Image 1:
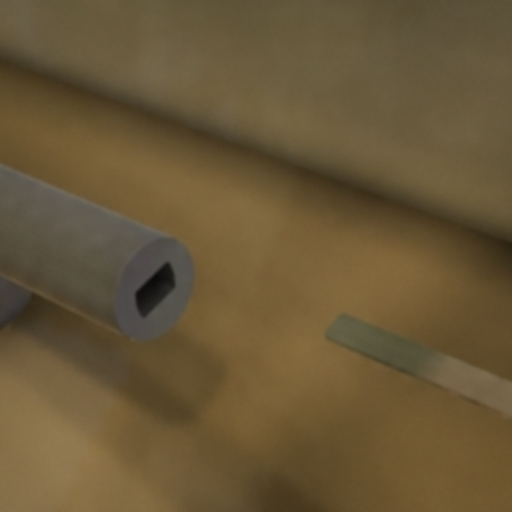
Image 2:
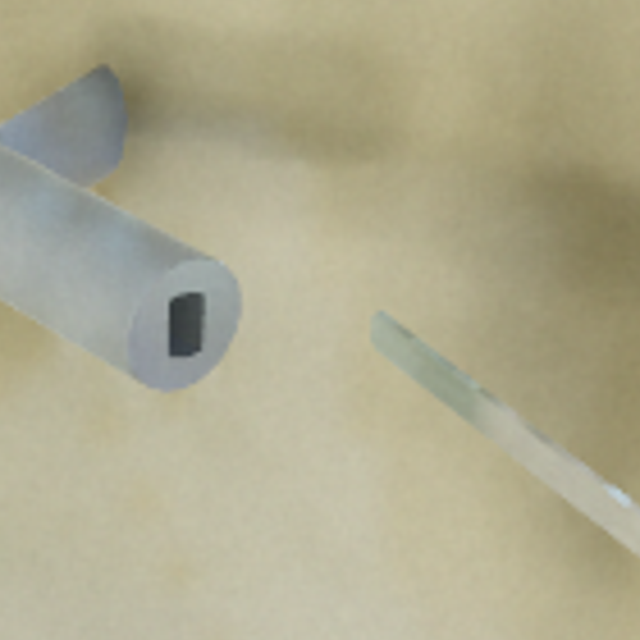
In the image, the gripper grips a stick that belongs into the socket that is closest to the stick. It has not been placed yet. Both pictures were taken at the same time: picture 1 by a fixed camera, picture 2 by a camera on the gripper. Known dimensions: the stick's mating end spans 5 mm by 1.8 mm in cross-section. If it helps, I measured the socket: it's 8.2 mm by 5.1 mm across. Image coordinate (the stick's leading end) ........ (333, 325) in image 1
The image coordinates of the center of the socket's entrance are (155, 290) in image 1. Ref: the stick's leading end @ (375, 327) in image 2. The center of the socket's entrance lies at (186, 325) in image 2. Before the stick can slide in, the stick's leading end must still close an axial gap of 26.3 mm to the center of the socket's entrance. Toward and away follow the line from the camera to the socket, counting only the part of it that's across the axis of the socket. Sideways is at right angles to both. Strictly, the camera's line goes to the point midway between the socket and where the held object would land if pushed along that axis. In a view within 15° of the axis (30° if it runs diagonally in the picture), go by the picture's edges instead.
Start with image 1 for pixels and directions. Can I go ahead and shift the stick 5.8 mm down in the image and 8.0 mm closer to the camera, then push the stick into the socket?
Not yet. Tilt the stick's rear end 7 degrees farther from the camera, pivoting on its leading end. Twist it 7 degrees clockwise, as seen from its rear end. Then make that move, and guide it straight in.
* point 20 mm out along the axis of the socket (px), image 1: (253, 335)
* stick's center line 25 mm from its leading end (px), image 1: (463, 385)
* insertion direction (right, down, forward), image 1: [-0.74, -0.36, 0.57]
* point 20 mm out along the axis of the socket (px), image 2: (303, 391)
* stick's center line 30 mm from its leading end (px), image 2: (558, 466)
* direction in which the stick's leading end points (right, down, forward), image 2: [-0.66, -0.41, 0.63]
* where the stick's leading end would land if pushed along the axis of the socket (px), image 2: (216, 244)
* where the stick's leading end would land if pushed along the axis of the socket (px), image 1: (203, 269)
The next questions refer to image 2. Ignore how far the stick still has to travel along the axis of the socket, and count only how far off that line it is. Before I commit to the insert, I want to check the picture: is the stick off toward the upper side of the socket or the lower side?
It's off toward the upper side in the picture.
